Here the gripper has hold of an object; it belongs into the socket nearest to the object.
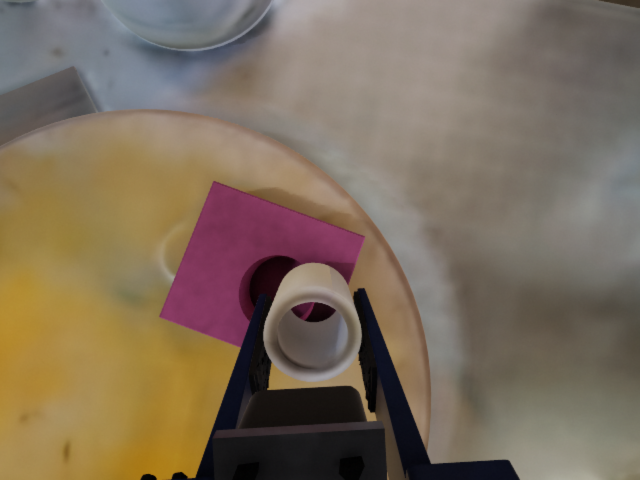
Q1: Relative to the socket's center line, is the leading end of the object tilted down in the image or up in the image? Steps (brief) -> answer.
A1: Leading end at (313, 297)
30 mm back along its center line: (313, 319)
If it were straight, that would be at (313, 305)
The difference has a component of 14.3 px down in the image
At about 2.1 px/mm, that's 14.3 / 2.1 = 6.8 mm
Its rear end leans asin(6.8 / 30) = 13° that way, so its leading end points up in the image
Answer: Up
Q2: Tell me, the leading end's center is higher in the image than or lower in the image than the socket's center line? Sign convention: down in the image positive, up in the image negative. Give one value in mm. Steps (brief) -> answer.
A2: Leading end at (313, 297), socket at (277, 293)
Gap along the axis ≈ 4.8 mm
Pushed straight in, it lands at (313, 296)
Its miss has a component of 3.0 px down in the image
Scale that way ≈ 1.69 px/mm
Offset = 3.0 / 1.69 = 1.8 mm
Answer: 1.8
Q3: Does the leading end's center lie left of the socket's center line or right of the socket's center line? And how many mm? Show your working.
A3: Leading end at (313, 297), socket at (277, 293)
Gap along the axis ≈ 4.8 mm
Pushed straight in, it lands at (313, 296)
Its miss has a component of 36.7 px right
Scale that way ≈ 1.67 px/mm
Offset = 36.7 / 1.67 = 22.0 mm
Answer: 22.0 mm right
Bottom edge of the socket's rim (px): (276, 332)
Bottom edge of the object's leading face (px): (313, 331)
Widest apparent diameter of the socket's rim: 78 px
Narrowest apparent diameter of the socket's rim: 76 px
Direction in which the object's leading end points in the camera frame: [-0.01, -0.16, 0.99]
